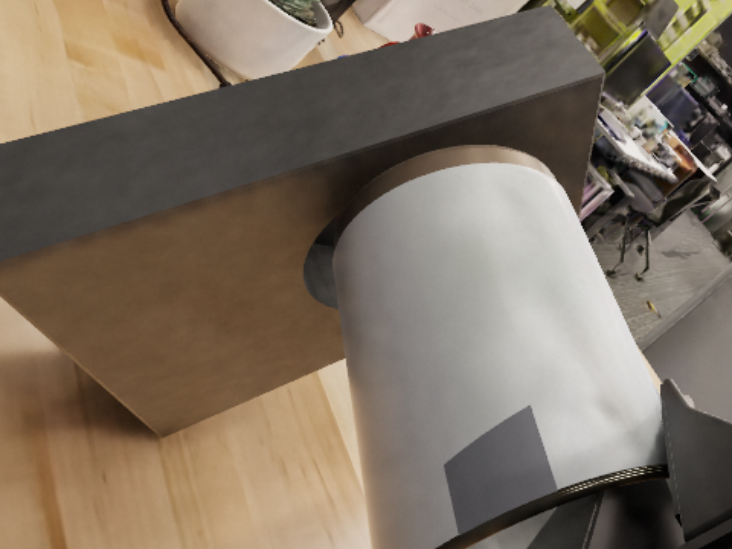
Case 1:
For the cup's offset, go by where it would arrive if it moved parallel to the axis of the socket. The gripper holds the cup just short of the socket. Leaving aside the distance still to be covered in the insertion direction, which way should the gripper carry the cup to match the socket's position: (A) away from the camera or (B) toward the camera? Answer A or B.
A
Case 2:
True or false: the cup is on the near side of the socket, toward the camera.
True
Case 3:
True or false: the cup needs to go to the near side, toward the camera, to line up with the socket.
False
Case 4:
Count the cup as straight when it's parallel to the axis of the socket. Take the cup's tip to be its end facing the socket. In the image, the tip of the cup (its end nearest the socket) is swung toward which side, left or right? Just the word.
right
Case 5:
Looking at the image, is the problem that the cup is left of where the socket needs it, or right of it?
It's right of it.
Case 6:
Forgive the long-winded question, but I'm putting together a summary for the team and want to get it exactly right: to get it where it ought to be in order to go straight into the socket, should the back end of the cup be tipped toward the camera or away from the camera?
Away
